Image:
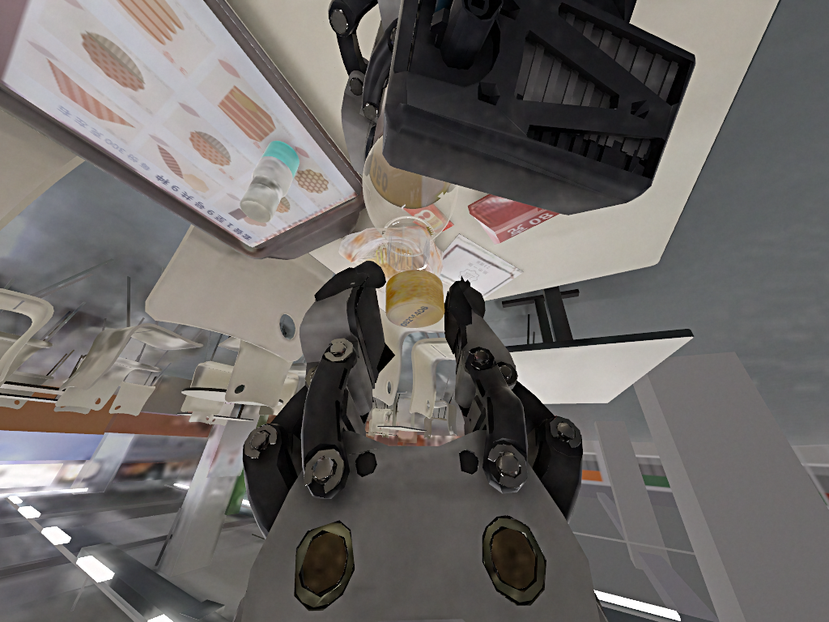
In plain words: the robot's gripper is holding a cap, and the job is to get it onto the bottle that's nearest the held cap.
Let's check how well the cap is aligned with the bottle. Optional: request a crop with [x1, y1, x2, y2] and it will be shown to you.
[350, 200, 480, 330]
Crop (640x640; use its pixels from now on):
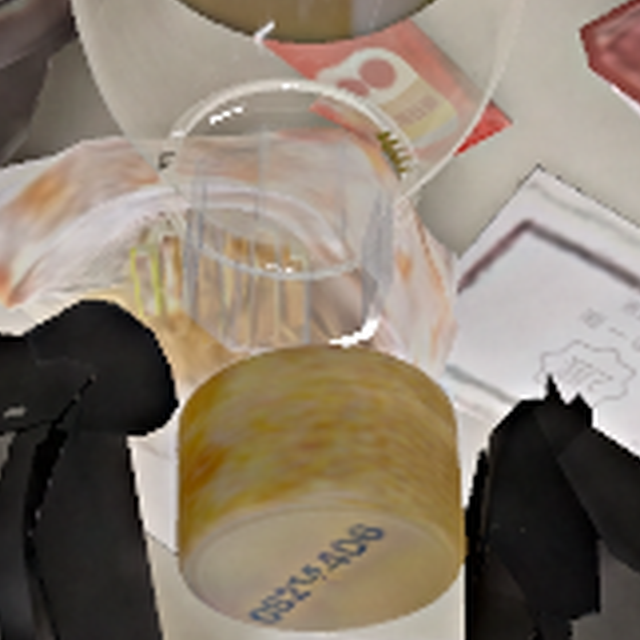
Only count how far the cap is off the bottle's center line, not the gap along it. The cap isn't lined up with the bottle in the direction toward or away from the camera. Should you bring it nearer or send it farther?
Nearer
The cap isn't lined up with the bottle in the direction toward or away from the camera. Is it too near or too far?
Too far
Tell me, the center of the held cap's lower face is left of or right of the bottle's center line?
Right
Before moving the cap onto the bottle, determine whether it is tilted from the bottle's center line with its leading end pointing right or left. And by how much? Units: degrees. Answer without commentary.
3 deg left
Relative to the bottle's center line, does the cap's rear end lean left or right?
Right
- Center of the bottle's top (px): [284, 295]
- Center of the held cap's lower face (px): [317, 430]
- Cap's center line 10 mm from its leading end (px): [319, 512]
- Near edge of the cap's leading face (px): [323, 340]
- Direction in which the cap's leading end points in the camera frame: [-0.03, -0.87, 0.49]
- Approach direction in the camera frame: [0.03, -0.87, 0.48]
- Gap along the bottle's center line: 16.0 mm
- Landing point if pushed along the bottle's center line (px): [321, 310]
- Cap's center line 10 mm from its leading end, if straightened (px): [313, 513]
